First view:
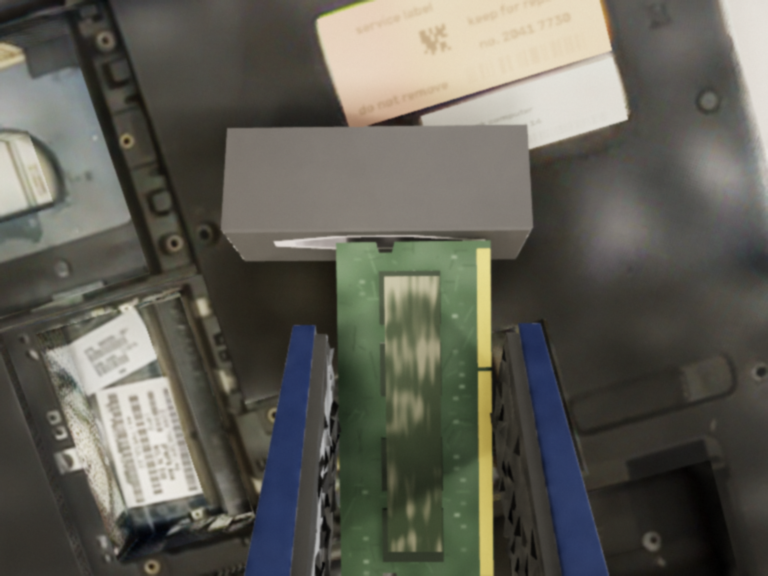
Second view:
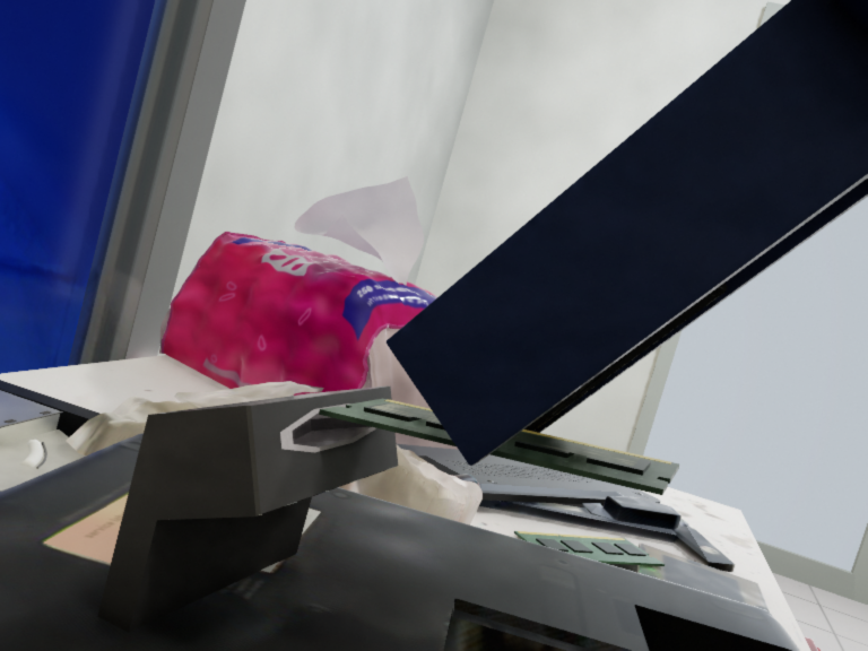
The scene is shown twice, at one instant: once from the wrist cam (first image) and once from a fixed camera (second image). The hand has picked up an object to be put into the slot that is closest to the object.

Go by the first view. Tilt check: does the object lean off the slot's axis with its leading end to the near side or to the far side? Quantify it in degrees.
16° to the near side
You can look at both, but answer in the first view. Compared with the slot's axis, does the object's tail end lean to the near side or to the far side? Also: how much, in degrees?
16° to the far side
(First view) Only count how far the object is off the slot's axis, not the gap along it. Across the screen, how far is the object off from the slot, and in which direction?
6.5 mm to the right
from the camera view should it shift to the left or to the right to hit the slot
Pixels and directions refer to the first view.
to the left
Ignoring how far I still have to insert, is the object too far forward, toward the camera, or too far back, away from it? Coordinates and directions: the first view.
It's too far forward.
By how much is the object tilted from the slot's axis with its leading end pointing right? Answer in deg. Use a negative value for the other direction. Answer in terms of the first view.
0
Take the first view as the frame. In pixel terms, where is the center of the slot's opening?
(379, 242)
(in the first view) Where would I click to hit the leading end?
(413, 241)
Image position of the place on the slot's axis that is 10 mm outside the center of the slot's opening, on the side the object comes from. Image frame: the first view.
(379, 292)
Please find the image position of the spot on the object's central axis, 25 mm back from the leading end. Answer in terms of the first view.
(414, 373)
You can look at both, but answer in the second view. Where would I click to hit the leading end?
(353, 405)
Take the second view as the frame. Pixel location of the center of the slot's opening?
(335, 426)
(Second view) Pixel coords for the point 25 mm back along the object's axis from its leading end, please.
(465, 431)
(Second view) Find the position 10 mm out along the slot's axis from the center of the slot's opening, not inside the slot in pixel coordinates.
(380, 422)
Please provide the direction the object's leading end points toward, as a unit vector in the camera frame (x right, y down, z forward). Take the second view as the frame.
[-0.92, -0.17, 0.36]
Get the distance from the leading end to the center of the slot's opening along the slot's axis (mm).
1.1
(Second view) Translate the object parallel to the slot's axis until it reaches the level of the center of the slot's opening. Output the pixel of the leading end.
(348, 406)
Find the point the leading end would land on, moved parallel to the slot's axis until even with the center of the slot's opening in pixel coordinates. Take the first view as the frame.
(412, 236)
